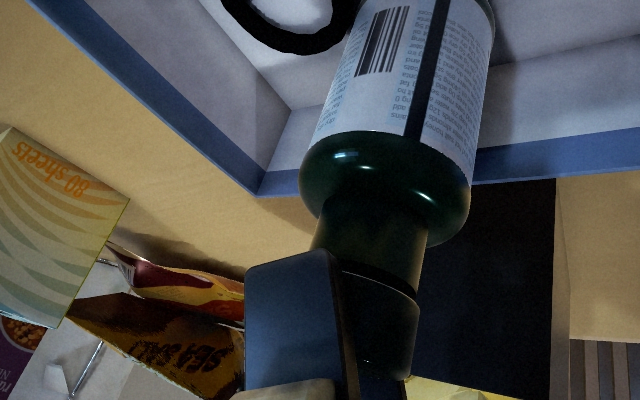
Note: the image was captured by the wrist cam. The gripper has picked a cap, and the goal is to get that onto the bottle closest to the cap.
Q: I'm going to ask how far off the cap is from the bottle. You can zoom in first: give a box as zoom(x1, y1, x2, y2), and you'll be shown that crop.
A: zoom(230, 160, 470, 400)
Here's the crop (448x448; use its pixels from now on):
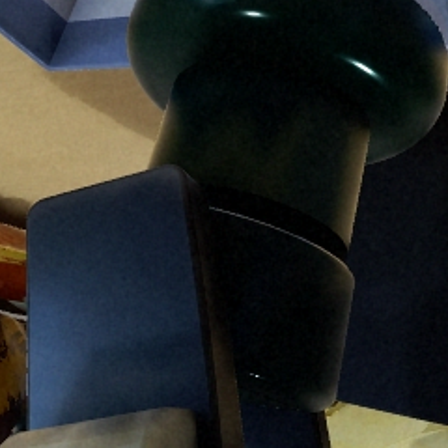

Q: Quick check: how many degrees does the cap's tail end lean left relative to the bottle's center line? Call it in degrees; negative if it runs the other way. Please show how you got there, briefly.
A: Leading end at (215, 245)
10 mm back along its center line: (197, 315)
If it were straight, that would be at (197, 314)
The difference has a component of 0.8 px right
At about 7.34 px/mm, that's 0.8 / 7.34 = 0.1 mm
Its tail end leans asin(0.1 / 10) = 1° that way, so its leading end points left
So: -1

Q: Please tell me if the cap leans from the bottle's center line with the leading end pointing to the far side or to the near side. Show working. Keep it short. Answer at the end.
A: If it were straight, the cap would be seen about 73° from end-on
It's seen about 77° from end-on
Its tail end leans 77 - 73 = 4° to the far side, so its leading end points to the near side
So: Near side

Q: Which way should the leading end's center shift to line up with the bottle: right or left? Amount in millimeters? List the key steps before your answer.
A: Leading end at (215, 245), bottle at (239, 229)
Gap along the axis ≈ 3.3 mm
Pushed straight on, it lands at (221, 224)
Its miss has a component of 19.4 px left
Scale that way ≈ 6.99 px/mm
Offset = 19.4 / 6.99 = 2.8 mm
So: 2.8 mm right
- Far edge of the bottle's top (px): (230, 259)
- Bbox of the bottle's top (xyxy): [136, 182, 347, 271]
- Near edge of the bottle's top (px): (250, 192)
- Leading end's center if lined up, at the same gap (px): (234, 251)
